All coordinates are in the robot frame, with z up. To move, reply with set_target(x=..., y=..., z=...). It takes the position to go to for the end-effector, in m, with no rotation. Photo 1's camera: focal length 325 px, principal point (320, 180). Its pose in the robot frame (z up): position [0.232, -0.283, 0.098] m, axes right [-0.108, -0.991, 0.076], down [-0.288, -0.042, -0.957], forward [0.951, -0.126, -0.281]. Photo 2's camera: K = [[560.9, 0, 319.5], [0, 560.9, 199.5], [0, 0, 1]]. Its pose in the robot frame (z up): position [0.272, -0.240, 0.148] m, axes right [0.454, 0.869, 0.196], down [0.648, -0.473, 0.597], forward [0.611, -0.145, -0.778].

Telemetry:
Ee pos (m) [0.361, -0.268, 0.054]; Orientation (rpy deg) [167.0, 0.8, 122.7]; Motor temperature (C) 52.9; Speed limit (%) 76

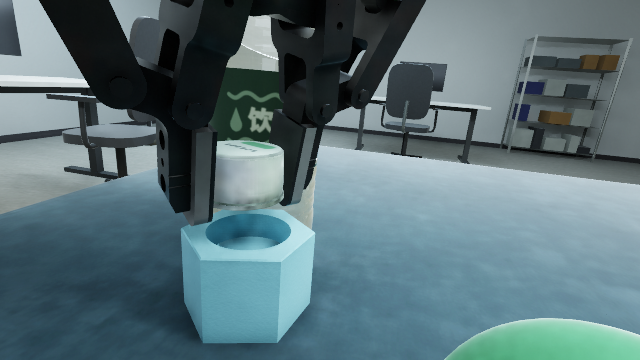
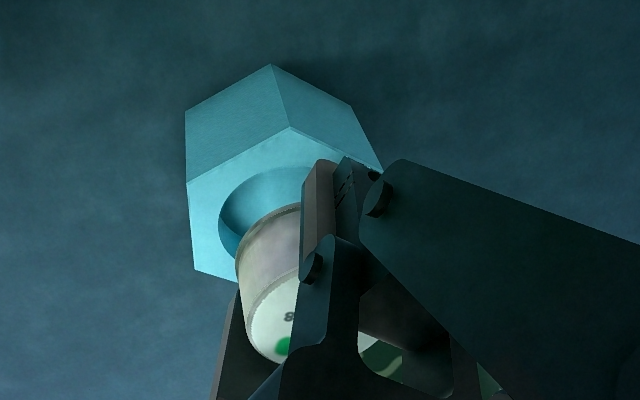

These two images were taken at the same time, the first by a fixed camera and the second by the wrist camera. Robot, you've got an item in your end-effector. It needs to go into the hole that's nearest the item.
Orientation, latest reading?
[167.0, 0.8, 122.7]

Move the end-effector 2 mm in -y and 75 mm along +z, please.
set_target(x=0.361, y=-0.270, z=0.129)

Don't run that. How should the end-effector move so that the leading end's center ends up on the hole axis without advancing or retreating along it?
set_target(x=0.362, y=-0.271, z=0.054)
